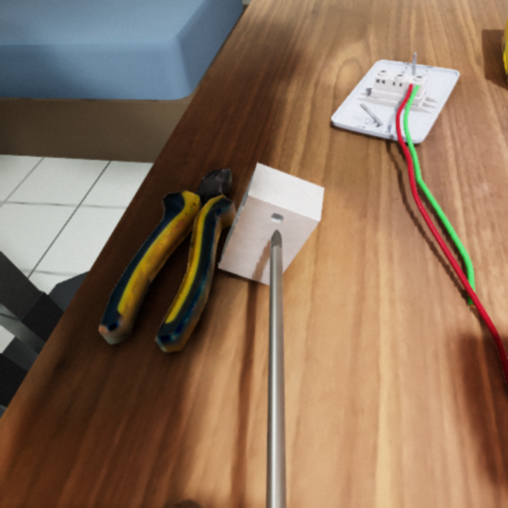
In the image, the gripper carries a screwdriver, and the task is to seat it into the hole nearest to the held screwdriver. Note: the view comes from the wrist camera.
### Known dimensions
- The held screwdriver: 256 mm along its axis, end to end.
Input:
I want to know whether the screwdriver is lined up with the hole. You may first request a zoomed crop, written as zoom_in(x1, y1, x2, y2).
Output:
zoom_in(230, 200, 330, 300)
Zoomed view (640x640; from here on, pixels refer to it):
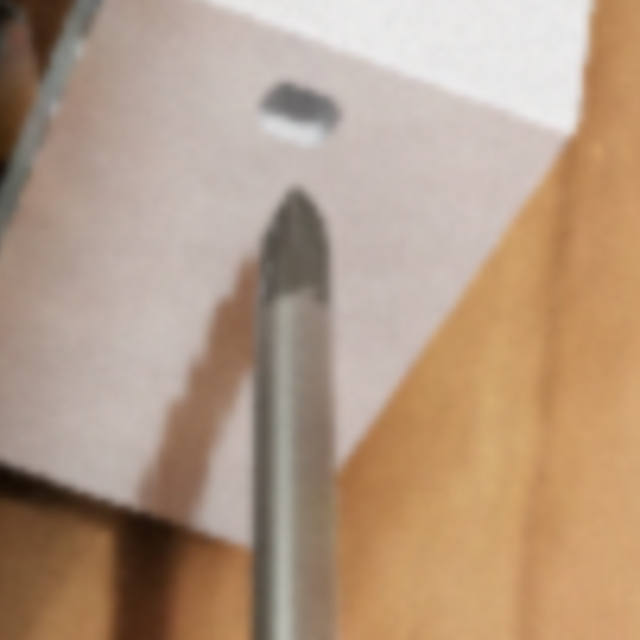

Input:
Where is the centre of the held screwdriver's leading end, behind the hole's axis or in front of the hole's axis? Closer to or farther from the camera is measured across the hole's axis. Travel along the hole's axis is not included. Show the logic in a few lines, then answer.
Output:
Leading end at [294, 189], hole at [297, 115]
Gap along the axis ≈ 3.1 mm
Pushed straight in, it lands at [300, 161]
Its miss has a component of 44.9 px away from the viewer
Scale that way ≈ 8.71 px/mm
Offset = 44.9 / 8.71 = 5.2 mm
So: Behind

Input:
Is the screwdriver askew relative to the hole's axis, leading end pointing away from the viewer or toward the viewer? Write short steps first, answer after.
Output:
If it were straight, the screwdriver would be seen about 48° from end-on
It's seen about 41° from end-on
Its back end leans 48 - 41 = 7° toward the viewer, so its leading end points away from the viewer
So: Away

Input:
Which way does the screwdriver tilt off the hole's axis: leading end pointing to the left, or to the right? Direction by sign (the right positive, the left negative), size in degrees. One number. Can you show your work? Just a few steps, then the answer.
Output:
Leading end at [294, 189]
30 mm back along its center line: [293, 475]
If it were straight, that would be at [230, 501]
The difference has a component of 55.9 px to the right
At about 14.13 px/mm, that's 55.9 / 14.13 = 4.0 mm
Its back end leans asin(4.0 / 30) = 8° that way, so its leading end points to the left
So: -8

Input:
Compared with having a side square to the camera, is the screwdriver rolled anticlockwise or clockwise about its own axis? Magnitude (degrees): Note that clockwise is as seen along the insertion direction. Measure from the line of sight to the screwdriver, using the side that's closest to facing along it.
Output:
Hard to tell from this view: somewhere between 35° clockwise and 3° clockwise. I'd look again from closer, or from another side.

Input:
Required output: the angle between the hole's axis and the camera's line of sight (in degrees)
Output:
47

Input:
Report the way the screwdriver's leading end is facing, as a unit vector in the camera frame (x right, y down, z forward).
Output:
[0.04, -0.71, 0.71]

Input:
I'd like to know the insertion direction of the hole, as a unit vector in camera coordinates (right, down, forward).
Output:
[0.19, -0.77, 0.60]

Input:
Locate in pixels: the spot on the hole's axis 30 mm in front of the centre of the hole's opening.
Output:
[233, 422]
